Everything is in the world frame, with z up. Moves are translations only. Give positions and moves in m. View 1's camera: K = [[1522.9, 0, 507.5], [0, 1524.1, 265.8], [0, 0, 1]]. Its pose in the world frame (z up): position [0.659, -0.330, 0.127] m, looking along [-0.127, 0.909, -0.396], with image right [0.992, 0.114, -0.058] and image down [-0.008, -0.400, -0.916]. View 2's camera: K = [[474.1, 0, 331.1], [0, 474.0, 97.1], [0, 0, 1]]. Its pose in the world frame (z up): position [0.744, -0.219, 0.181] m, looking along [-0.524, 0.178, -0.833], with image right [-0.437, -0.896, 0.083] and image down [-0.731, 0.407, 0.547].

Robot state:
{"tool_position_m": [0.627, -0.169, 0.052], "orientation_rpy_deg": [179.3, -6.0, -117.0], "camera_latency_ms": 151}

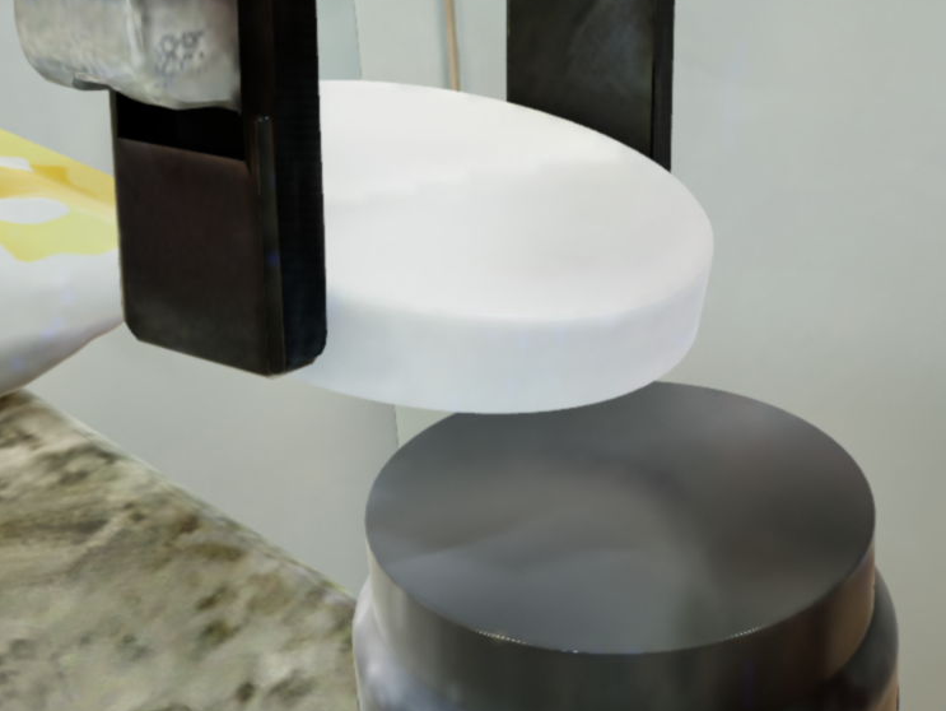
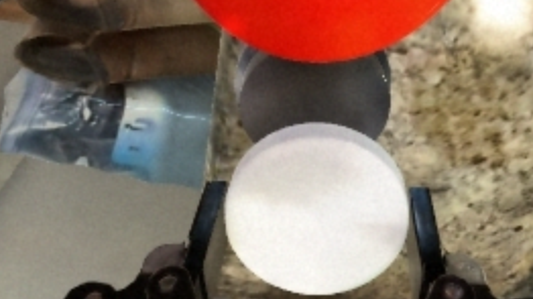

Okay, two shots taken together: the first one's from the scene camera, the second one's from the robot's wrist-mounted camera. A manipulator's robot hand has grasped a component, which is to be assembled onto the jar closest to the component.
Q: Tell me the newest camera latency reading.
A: 151 ms

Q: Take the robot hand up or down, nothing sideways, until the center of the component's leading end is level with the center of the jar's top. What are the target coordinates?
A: [0.627, -0.169, 0.029]
